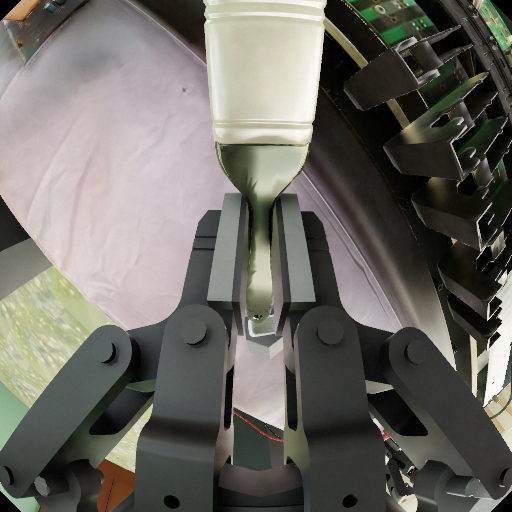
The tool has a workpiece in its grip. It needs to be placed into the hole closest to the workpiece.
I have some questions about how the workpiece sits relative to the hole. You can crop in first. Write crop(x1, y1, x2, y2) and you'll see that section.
crop(210, 260, 310, 360)
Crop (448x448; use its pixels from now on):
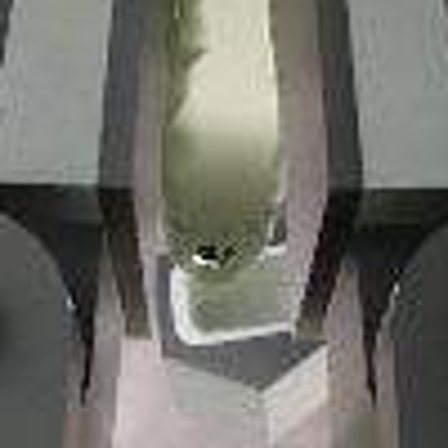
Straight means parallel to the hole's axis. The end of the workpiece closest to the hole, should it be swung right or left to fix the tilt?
It should be swung right.
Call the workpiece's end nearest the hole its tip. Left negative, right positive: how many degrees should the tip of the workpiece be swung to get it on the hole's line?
4°
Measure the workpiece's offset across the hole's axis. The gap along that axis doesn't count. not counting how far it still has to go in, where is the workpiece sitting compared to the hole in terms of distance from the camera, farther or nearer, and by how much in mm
farther, 3.9 mm
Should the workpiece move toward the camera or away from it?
toward
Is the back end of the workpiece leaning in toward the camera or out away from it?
toward
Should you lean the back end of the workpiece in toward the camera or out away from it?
away
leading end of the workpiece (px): (214, 265)
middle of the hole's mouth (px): (248, 292)
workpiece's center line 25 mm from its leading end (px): (216, 176)
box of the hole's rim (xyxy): [182, 249, 316, 337]
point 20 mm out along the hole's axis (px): (240, 219)
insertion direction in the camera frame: [0.08, 0.66, 0.74]
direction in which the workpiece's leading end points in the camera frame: [0.00, 0.62, 0.79]
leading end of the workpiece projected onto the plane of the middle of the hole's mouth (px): (215, 270)
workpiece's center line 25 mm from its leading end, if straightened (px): (198, 164)
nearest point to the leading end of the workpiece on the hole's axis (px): (247, 287)
